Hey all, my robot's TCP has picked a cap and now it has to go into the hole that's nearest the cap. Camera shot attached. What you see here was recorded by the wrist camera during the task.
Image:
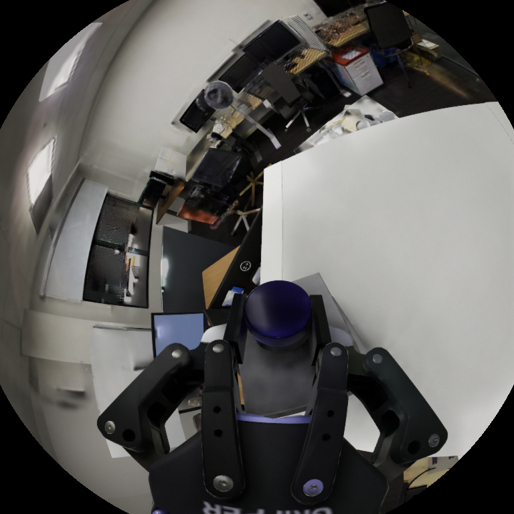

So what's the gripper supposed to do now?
Tilt the cap's tail end 10° to the left and 9° away from the viewer, pivoting on its leading end. Move the cap 0.8 mm to the right. Then slide it straight in.
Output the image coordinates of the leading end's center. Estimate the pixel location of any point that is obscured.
(278, 317)
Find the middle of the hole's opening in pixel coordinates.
(281, 323)
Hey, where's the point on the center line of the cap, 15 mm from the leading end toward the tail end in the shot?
(278, 306)
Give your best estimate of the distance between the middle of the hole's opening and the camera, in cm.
13.7 cm
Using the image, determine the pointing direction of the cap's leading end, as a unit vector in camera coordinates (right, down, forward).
[0.08, 0.69, 0.72]
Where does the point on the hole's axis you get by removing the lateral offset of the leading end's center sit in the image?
(279, 317)
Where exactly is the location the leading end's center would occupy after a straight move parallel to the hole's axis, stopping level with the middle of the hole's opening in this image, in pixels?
(280, 324)
